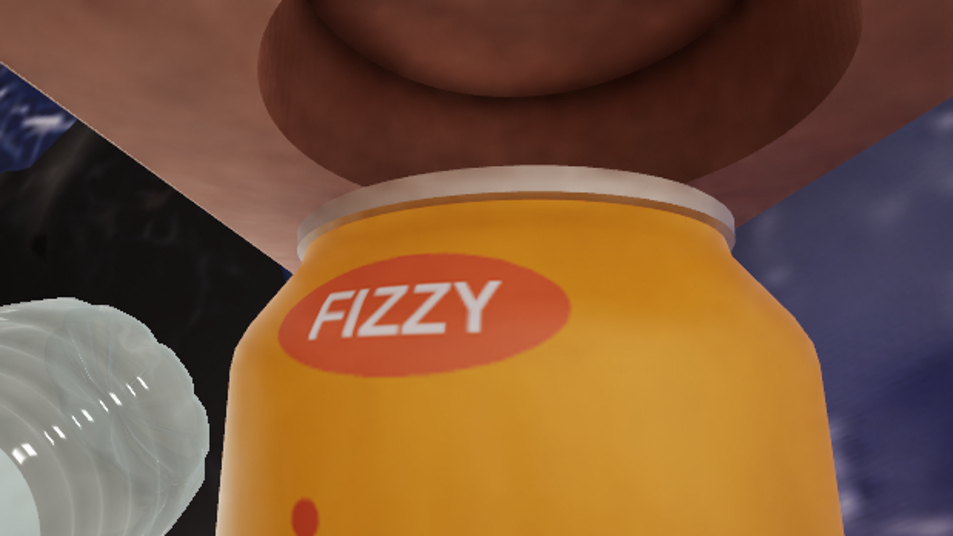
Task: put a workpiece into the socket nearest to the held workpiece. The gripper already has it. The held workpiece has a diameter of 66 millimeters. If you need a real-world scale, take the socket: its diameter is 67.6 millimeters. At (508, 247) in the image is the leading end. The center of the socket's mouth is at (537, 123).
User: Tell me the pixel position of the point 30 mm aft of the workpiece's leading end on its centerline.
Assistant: (513, 484)
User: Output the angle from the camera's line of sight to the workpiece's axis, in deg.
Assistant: 75°
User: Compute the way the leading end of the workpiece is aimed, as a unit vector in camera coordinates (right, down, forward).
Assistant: [0.00, -0.98, 0.21]
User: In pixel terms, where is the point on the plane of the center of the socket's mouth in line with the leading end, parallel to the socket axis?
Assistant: (505, 145)
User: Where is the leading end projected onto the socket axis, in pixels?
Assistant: (541, 233)
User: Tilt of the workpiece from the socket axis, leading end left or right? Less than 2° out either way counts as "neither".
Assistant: neither
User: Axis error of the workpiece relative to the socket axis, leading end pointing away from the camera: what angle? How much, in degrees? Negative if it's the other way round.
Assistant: 0
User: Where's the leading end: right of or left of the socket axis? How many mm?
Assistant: Left, 4.2 mm
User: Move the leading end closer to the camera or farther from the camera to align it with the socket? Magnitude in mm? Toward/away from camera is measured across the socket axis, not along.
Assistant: Closer, 5.7 mm
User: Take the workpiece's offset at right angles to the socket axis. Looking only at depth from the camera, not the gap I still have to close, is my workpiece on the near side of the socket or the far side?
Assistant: It's on the far side.
